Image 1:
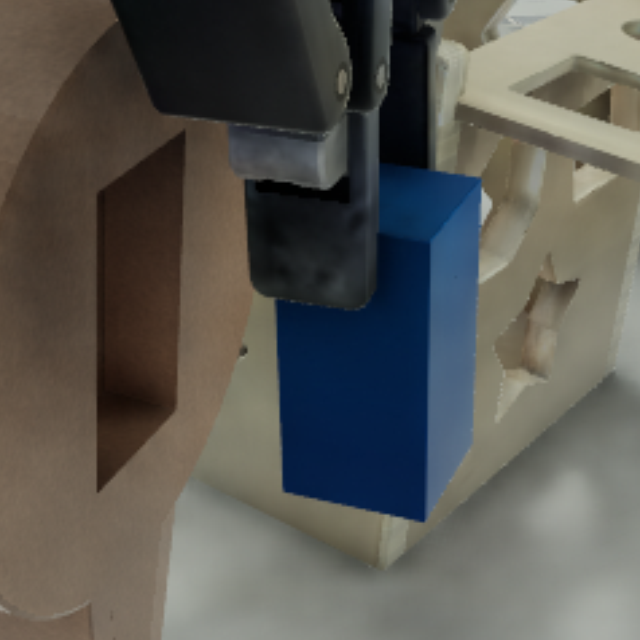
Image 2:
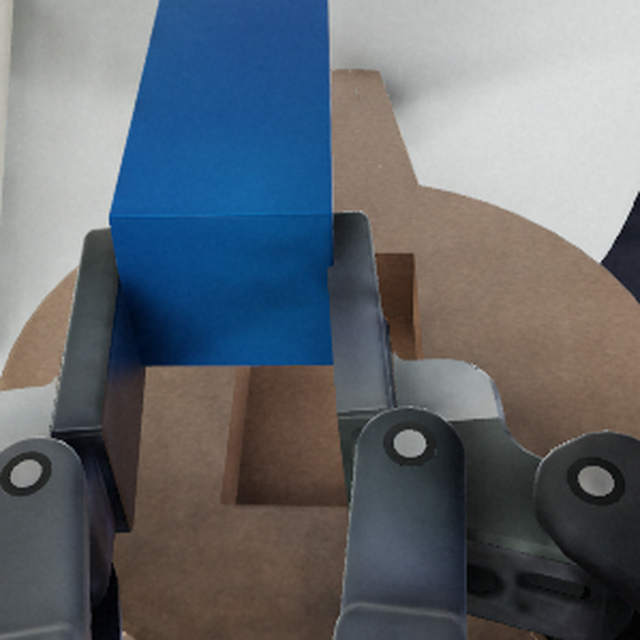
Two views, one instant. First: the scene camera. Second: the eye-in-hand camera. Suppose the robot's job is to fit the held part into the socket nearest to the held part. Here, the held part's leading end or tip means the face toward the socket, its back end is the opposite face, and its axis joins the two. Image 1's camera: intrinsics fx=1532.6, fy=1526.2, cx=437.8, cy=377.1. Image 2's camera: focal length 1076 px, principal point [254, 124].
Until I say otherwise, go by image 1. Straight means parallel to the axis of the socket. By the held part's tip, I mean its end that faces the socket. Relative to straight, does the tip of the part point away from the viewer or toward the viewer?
away
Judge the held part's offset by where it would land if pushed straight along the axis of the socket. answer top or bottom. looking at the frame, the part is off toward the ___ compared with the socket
top
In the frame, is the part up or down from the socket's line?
It's up from the line in the frame.
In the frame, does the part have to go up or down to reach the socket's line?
It has to go down in the frame.
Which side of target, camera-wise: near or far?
Far.
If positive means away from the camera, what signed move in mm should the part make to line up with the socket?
-12 mm
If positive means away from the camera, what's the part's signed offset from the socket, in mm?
+12 mm
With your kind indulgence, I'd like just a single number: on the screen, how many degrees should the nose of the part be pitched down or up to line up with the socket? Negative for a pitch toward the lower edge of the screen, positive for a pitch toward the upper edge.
+4°
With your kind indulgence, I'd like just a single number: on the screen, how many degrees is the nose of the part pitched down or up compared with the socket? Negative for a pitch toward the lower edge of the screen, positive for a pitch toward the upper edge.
-4°
